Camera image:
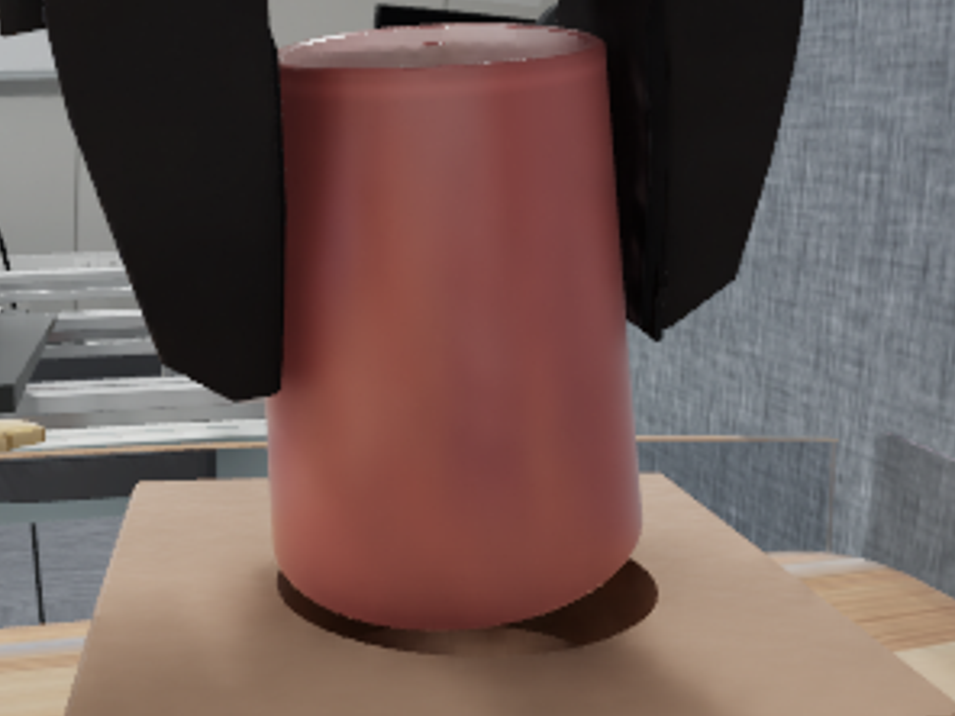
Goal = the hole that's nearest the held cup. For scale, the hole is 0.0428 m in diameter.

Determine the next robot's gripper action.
Tilt the held cup's top 5° to the right and 14° away from the viewer, pivoting on its lower end. Move the held cup 0.15 cm to the right and 0.35 cm toward the viewer. Then slide it straight in.

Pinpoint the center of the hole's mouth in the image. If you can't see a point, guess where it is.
(467,577)

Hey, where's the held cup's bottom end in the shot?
(456,519)

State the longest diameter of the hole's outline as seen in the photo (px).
381

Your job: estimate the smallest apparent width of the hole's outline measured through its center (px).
135

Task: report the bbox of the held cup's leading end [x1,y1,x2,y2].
[273, 433, 641, 632]

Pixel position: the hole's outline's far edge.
(468,520)

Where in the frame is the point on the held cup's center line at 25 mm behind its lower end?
(443,312)

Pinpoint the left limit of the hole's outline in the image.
(279,571)

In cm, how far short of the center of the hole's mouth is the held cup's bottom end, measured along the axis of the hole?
0.58 cm

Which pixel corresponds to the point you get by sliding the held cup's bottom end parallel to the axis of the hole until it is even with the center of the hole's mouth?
(455,567)

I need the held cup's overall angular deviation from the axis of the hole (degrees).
15
